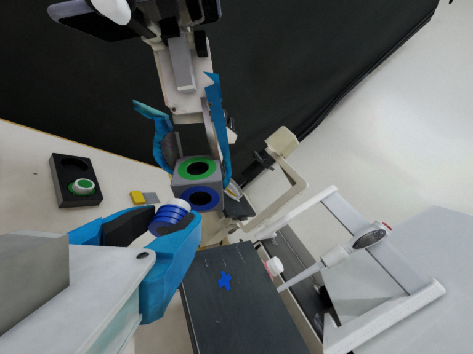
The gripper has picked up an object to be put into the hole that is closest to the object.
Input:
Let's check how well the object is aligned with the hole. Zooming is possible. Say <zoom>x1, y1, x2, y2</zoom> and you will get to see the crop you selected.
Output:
<zoom>130, 150, 240, 260</zoom>
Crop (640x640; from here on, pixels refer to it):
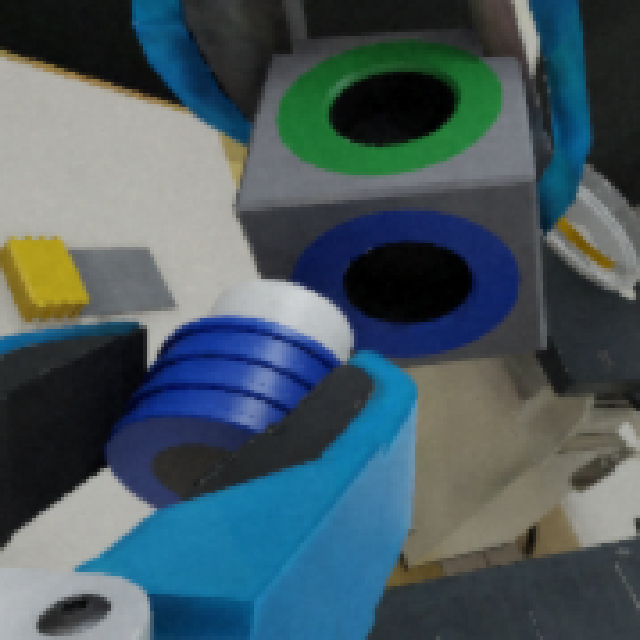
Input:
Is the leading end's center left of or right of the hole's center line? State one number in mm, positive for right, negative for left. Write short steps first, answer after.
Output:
Leading end at (285, 324), hole at (408, 289)
Gap along the axis ≈ 16.9 mm
Pushed straight in, it lands at (293, 270)
Its miss has a component of 116.5 px left
Scale that way ≈ 4.12 px/mm
Offset = 116.5 / 4.12 = 28.3 mm
So: -28.3
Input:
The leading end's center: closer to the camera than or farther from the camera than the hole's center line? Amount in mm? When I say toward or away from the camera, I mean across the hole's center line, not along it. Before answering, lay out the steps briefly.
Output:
Leading end at (285, 324), hole at (408, 289)
Gap along the axis ≈ 16.9 mm
Pushed straight in, it lands at (293, 270)
Its miss has a component of 14.7 px closer to the camera
Scale that way ≈ 2.63 px/mm
Offset = 14.7 / 2.63 = 5.6 mm
So: Closer, 5.6 mm
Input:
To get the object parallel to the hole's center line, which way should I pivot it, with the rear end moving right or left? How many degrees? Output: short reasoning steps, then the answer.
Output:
Leading end at (285, 324)
30 mm back along its center line: (233, 438)
If it were straight, that would be at (267, 440)
The difference has a component of 34.7 px left
At about 5.25 px/mm, that's 34.7 / 5.25 = 6.6 mm
Its rear end leans asin(6.6 / 30) = 13° that way, so its leading end points right
So: Right, 13 degrees
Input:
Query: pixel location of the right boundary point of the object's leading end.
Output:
(354, 338)
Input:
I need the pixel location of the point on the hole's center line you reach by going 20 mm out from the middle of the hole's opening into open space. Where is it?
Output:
(407, 352)
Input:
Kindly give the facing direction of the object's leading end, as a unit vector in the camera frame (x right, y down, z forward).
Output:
[0.05, -0.62, 0.78]
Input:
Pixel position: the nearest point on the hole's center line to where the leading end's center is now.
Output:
(407, 341)
